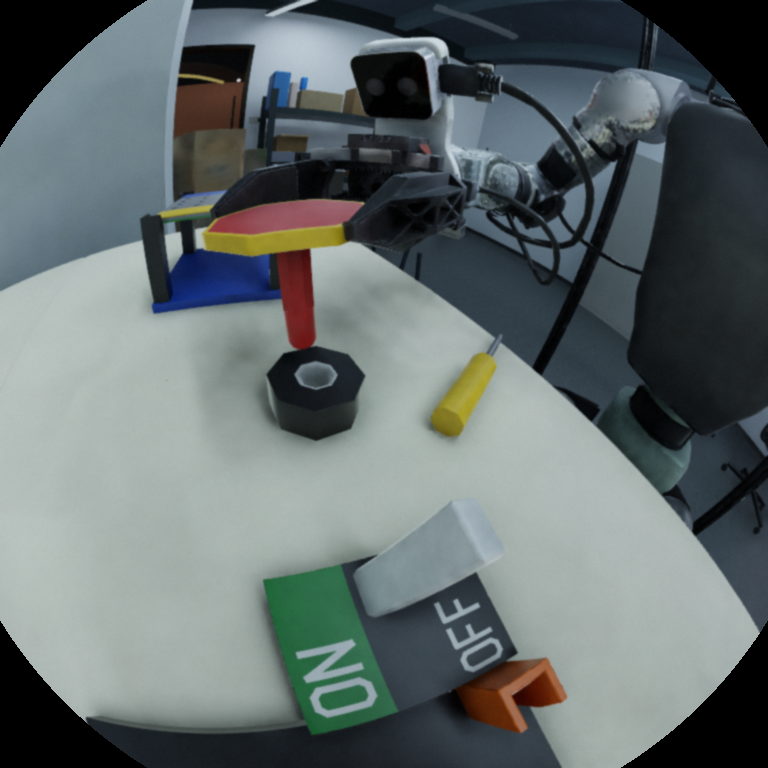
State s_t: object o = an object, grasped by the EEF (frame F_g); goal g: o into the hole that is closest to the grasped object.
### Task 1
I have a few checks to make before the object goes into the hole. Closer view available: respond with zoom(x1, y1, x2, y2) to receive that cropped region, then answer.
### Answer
zoom(210, 210, 410, 410)
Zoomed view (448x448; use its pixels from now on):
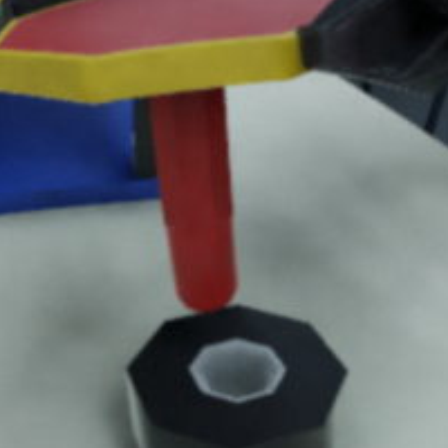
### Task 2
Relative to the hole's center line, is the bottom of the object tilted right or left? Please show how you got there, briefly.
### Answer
Bottom at (208, 297)
50 mm back along its center line: (183, 56)
If it were straight, that would be at (216, 55)
The difference has a component of 32.9 px left
At about 5.89 px/mm, that's 32.9 / 5.89 = 5.6 mm
Its tail end leans asin(5.6 / 50) = 6° that way, so its bottom points right
Answer: Right
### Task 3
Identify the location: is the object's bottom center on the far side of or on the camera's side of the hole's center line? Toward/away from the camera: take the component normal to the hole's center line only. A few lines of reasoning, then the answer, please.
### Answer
Bottom at (208, 297), hole at (237, 369)
Gap along the axis ≈ 14.0 mm
Pushed straight in, it lands at (208, 350)
Its miss has a component of 18.0 px away from the camera
Scale that way ≈ 3.0 px/mm
Offset = 18.0 / 3.0 = 6.0 mm
Answer: Far side
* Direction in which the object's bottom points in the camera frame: [-0.05, 0.74, 0.67]
